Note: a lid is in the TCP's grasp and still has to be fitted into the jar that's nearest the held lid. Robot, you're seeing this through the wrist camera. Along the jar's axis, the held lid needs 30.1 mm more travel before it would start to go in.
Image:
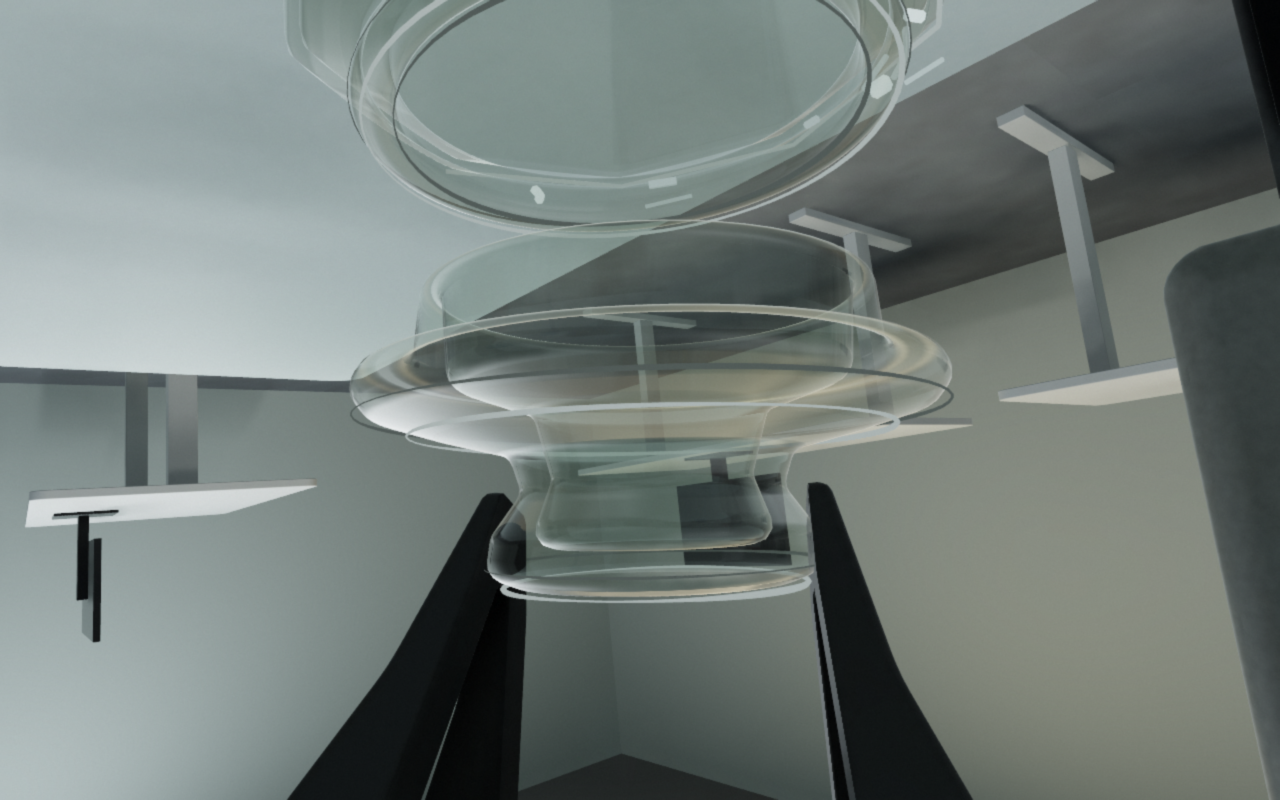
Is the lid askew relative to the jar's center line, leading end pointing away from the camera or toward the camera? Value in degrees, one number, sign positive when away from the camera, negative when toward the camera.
-1

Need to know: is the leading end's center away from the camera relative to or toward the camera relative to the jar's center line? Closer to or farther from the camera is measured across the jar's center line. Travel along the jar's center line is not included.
Away

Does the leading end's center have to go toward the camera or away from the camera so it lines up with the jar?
Toward

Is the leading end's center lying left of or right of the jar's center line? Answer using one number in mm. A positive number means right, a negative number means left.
-0.3

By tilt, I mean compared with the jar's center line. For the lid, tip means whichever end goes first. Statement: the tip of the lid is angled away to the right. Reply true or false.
true

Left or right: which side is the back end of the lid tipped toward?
Left

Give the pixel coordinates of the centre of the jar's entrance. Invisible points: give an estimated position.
(631, 134)

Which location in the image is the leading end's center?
(646, 299)

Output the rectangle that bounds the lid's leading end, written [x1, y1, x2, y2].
[419, 215, 873, 345]

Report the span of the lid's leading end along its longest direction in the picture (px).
454

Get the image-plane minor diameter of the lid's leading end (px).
129

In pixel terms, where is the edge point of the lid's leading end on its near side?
(637, 216)

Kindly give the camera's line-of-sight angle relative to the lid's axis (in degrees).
74

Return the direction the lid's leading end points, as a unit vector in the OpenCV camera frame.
[-0.03, -0.99, 0.14]

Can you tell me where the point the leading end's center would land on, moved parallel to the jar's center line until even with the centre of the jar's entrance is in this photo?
(630, 140)

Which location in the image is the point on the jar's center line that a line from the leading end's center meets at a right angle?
(647, 296)
